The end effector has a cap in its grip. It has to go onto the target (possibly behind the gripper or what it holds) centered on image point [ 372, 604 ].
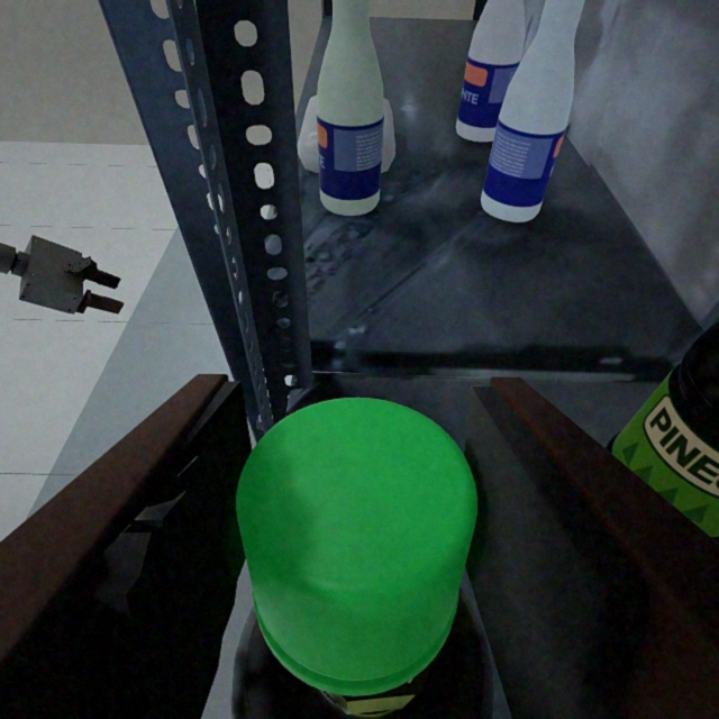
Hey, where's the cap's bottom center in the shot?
[355, 577]
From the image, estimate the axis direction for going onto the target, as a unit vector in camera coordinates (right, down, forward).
[-0.02, 0.67, 0.74]
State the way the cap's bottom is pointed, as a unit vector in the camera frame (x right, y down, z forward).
[-0.01, 0.79, 0.62]
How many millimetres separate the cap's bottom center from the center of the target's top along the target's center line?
Hard to tell when looking along the axis: roughly 2 to 13 mm. A side view would help.
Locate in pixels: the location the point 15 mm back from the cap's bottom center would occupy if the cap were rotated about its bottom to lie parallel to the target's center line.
[357, 541]
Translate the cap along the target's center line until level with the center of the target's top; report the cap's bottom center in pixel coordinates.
[355, 585]
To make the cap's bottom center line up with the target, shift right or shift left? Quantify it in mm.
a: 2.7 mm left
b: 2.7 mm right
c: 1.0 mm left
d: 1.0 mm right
b
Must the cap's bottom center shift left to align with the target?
No
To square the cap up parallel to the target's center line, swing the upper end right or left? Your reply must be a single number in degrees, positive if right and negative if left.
1
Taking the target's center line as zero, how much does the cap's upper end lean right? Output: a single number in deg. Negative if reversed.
-1
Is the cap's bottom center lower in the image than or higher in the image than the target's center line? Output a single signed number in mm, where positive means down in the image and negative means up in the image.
-2.7
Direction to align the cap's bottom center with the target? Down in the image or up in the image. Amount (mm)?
2.7 mm down
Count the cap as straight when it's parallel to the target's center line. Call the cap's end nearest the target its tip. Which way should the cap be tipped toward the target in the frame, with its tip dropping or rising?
rising
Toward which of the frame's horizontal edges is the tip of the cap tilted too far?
Toward the bottom edge
